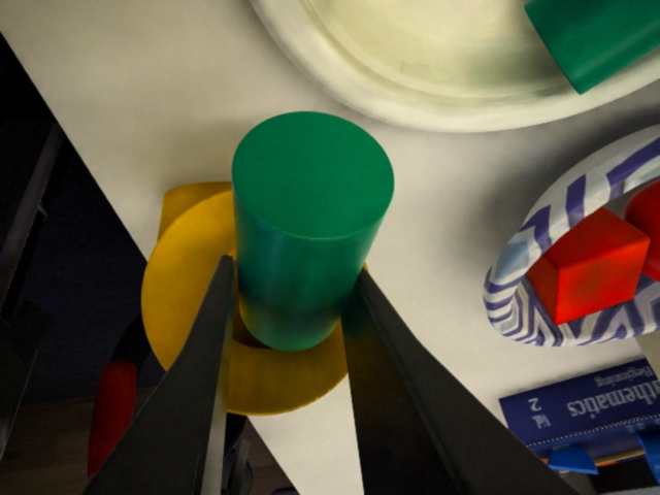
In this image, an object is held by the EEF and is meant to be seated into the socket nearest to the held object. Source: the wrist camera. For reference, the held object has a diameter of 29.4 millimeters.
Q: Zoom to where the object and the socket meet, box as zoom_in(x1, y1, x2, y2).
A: zoom_in(120, 120, 490, 490)
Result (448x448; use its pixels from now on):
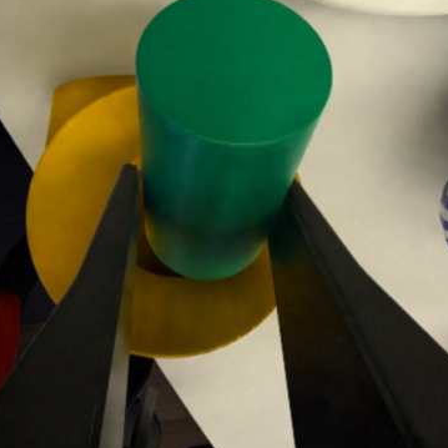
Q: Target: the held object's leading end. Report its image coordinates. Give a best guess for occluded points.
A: (207, 220)
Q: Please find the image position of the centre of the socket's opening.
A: (176, 210)
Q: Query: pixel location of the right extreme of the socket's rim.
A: (240, 213)
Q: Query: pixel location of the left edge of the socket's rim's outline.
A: (108, 206)
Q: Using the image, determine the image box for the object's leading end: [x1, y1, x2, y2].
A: [144, 166, 267, 280]
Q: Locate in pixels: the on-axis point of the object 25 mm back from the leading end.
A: (216, 171)
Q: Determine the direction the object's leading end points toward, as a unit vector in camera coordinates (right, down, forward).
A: [-0.14, 0.50, 0.86]
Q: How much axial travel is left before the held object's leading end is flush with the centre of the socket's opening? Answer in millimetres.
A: Can't tell exactly from nearly end-on: probably 0 to 11 mm. A look from the side would settle it.
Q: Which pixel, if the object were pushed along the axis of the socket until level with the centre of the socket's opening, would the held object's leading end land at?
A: (203, 224)
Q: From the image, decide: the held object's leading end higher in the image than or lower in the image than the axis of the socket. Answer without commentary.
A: lower
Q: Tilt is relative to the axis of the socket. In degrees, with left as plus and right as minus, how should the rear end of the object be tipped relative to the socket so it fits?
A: -7°
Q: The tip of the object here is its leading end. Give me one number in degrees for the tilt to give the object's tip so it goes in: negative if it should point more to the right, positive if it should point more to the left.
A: +7°
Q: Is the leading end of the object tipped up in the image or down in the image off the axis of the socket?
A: down
